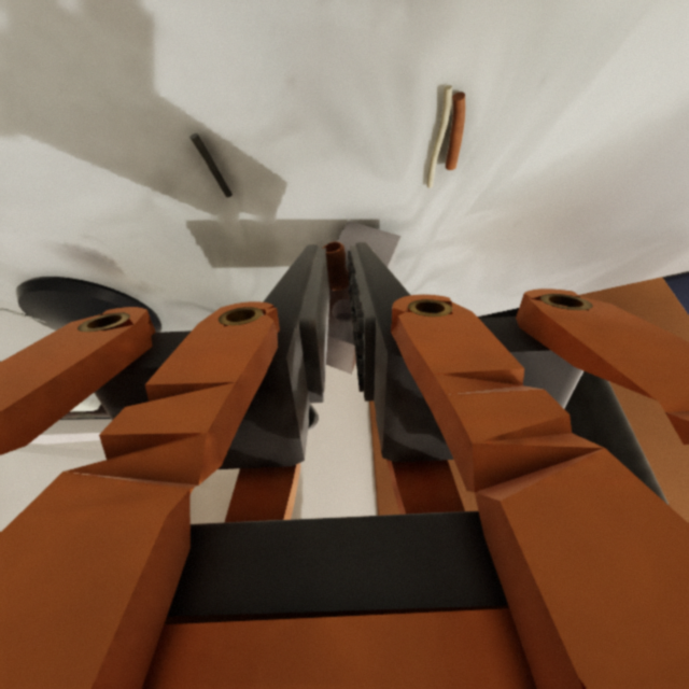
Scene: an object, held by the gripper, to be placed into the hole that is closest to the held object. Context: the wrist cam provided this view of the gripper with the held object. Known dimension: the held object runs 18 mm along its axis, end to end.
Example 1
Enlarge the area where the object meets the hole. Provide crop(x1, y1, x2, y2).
crop(290, 250, 400, 360)
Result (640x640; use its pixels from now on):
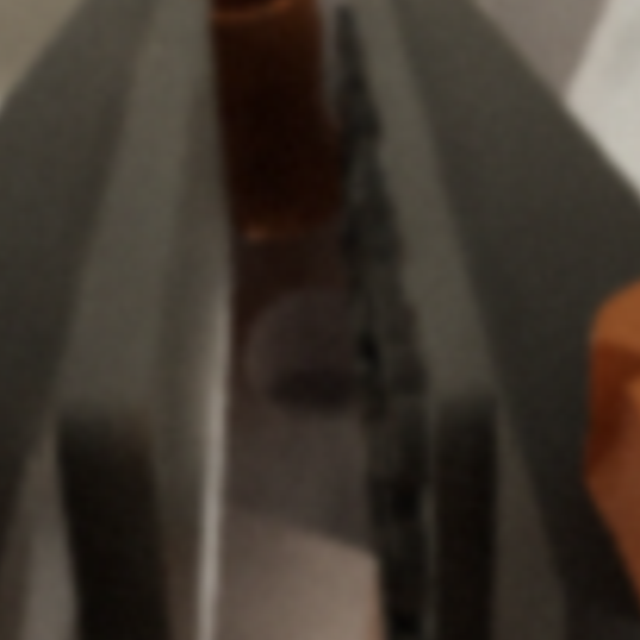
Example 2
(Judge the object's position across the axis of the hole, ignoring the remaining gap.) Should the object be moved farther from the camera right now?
No
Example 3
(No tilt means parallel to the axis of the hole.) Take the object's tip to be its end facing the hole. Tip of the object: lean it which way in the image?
Left
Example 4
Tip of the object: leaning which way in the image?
Right
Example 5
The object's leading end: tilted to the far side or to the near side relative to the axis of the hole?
near side
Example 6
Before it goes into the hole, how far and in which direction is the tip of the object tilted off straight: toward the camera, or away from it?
13° toward the camera
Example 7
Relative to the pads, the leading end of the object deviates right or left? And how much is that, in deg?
6° right
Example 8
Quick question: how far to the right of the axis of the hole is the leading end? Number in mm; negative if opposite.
-2.2
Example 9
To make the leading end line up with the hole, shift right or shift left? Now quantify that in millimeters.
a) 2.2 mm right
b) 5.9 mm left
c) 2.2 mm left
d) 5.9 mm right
a
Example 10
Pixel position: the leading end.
[291, 209]
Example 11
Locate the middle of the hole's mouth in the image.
[320, 347]
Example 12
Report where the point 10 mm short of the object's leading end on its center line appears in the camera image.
[268, 87]
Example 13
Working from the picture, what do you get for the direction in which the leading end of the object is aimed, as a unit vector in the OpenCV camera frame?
[0.14, 0.63, 0.76]
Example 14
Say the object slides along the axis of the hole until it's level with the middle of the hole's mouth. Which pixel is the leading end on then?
[291, 241]
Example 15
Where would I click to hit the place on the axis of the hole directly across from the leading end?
[321, 317]
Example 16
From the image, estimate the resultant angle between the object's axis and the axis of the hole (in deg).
16
